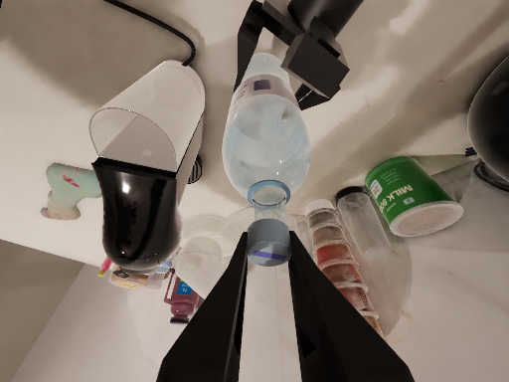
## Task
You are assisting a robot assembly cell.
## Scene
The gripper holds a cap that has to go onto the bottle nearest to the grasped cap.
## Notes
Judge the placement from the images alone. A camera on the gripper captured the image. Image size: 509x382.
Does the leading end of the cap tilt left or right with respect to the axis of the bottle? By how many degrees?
0°
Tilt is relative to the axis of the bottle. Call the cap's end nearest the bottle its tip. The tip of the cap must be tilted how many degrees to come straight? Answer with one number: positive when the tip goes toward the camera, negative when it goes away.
+8°
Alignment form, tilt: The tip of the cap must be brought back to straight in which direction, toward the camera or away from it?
The tip must be brought back 8° toward the camera.
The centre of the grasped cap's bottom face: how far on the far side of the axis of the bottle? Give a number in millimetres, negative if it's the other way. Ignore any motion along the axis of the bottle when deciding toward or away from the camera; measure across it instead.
5.6
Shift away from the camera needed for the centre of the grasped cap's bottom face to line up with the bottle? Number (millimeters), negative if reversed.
-5.6
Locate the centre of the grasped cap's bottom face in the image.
(267, 232)
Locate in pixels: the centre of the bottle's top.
(270, 217)
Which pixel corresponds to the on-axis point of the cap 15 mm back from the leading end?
(268, 252)
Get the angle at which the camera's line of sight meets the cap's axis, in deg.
52°
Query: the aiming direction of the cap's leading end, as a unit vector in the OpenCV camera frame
[0.02, -0.64, 0.77]
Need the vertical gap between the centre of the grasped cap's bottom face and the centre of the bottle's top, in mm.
8.4 mm
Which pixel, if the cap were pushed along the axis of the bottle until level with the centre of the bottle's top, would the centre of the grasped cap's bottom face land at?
(267, 222)
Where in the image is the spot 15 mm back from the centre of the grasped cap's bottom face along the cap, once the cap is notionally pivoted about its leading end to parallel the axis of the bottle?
(269, 254)
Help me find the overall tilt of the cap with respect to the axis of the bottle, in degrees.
8°
